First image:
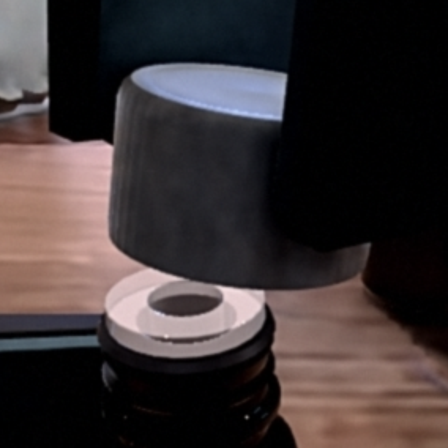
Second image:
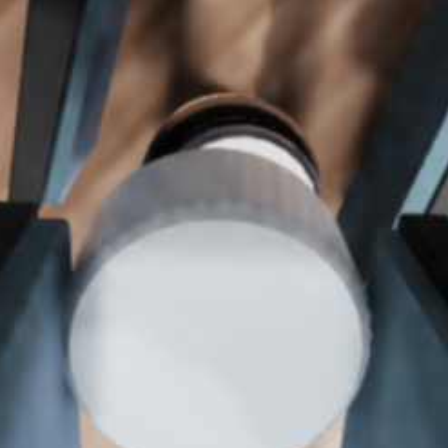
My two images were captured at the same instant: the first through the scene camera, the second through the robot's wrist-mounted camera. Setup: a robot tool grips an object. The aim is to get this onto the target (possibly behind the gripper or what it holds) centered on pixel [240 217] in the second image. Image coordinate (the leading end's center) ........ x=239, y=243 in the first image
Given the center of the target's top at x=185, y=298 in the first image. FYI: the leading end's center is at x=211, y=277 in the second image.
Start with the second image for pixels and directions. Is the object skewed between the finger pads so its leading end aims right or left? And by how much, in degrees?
0°

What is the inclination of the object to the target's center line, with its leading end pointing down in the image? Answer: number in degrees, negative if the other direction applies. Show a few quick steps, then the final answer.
Leading end at x=211, y=277
10 mm back along its center line: x=213, y=323
If it were straight, that would be at x=214, y=304
The difference has a component of 19.1 px down in the image
At about 10.52 px/mm, that's 19.1 / 10.52 = 1.8 mm
Its tail end leans asin(1.8 / 10) = 10° that way, so its leading end points up in the image
So: -10

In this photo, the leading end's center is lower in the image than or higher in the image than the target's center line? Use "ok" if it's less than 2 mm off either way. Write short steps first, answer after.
Leading end at x=211, y=277, target at x=240, y=217
Gap along the axis ≈ 5.7 mm
Pushed straight on, it lands at x=210, y=264
Its miss has a component of 47.1 px down in the image
Scale that way ≈ 8.97 px/mm
Offset = 47.1 / 8.97 = 5.3 mm
So: Lower
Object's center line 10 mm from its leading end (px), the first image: x=249, y=150
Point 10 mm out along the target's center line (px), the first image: x=179, y=211
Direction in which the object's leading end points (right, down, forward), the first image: [-0.15, 0.90, 0.41]
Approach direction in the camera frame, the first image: [-0.03, 0.85, 0.53]
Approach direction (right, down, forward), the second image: [0.00, -0.30, 0.95]
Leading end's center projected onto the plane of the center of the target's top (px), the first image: x=241, y=290

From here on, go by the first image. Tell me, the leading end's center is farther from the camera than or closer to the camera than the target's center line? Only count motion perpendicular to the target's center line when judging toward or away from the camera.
Farther

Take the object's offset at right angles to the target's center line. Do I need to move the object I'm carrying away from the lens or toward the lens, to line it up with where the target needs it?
I need to move it toward the lens.
